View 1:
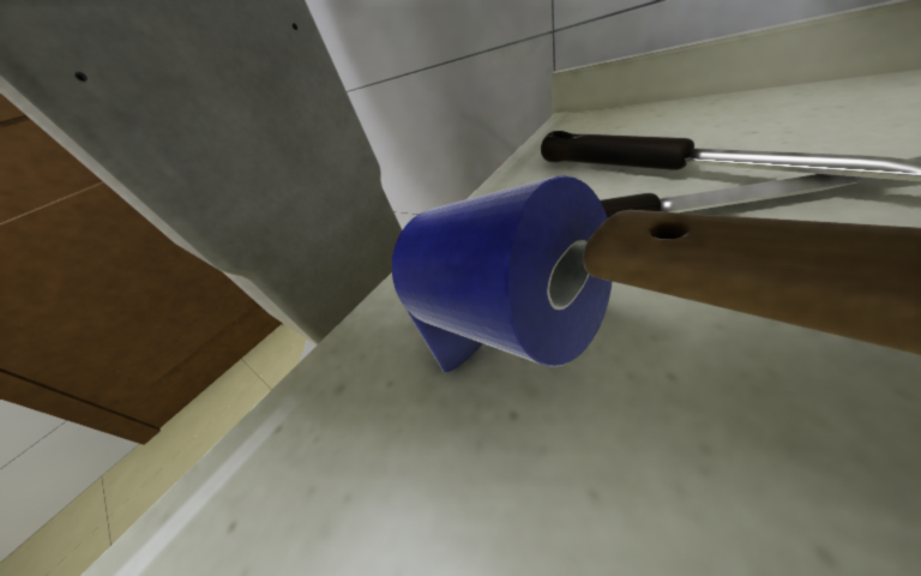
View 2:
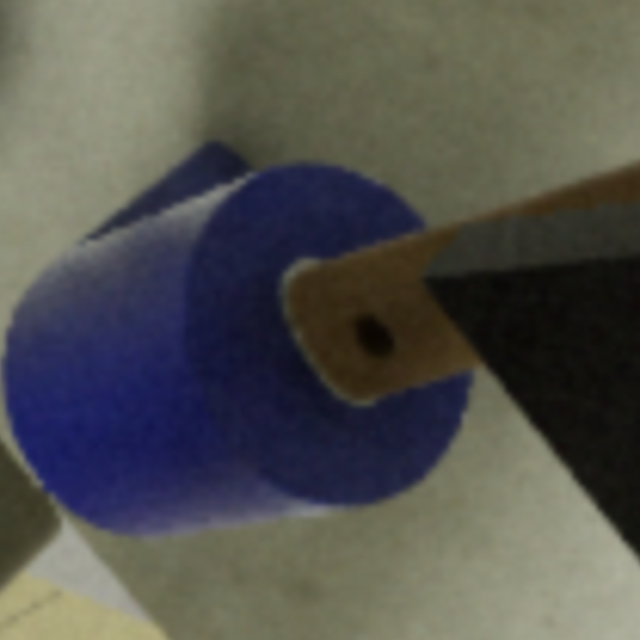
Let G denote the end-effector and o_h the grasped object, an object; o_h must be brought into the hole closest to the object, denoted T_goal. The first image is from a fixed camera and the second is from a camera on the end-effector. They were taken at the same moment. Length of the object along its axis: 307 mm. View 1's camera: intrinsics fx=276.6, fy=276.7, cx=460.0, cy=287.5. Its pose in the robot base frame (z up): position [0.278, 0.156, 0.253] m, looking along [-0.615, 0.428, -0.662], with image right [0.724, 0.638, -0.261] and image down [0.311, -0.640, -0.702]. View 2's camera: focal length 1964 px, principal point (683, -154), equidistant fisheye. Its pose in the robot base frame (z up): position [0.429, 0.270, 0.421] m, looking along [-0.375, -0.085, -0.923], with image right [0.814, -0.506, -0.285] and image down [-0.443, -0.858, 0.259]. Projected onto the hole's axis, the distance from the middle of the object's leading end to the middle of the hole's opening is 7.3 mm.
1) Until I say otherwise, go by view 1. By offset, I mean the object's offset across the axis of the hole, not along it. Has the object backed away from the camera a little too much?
No
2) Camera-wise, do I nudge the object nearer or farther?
farther
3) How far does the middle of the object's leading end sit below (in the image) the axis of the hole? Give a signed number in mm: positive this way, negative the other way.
-9
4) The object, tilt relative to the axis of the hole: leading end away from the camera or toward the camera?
toward
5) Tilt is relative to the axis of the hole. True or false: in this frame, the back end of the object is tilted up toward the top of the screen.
False
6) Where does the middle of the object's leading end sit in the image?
(594, 240)
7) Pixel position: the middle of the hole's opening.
(571, 274)
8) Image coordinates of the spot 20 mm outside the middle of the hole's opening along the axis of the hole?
(656, 278)
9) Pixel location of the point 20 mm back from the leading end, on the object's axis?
(696, 255)
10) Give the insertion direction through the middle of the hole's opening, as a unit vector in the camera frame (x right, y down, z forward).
[-0.61, -0.09, 0.78]
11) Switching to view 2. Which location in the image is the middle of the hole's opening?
(336, 331)
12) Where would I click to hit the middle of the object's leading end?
(315, 340)
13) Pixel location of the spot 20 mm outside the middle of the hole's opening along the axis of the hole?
(417, 308)
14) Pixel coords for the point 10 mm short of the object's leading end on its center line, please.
(366, 324)
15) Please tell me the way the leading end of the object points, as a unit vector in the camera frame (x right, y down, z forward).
[-0.81, 0.36, 0.47]
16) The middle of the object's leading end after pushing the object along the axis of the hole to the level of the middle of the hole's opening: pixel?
(287, 348)
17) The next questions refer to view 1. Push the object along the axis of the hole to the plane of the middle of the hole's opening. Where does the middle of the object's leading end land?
(567, 241)
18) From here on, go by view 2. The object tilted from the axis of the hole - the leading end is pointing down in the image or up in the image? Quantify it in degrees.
1° down
